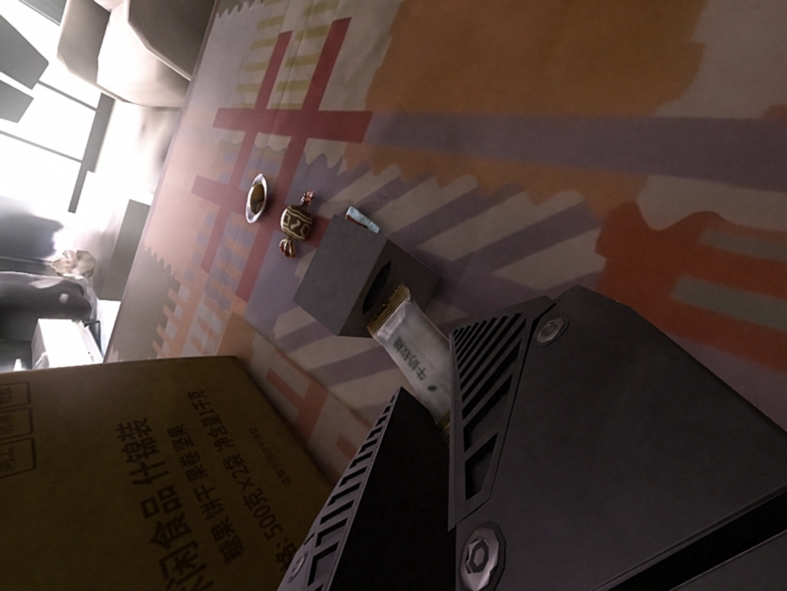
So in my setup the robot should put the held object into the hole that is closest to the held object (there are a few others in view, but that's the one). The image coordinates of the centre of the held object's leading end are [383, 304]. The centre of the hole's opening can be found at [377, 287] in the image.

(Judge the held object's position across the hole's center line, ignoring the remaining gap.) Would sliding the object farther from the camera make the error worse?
Yes

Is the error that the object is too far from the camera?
Yes

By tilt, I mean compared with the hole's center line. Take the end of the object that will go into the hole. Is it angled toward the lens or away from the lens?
Away from the lens

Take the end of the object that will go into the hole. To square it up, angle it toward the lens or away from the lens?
Toward the lens

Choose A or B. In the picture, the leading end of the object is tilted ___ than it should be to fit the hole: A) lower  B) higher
B

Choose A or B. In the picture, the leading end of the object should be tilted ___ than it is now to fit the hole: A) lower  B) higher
A
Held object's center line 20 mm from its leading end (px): [410, 338]
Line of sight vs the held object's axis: 56 degrees
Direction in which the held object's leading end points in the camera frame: [-0.55, -0.62, 0.56]
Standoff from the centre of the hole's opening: 4.1 mm
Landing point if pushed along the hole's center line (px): [376, 300]
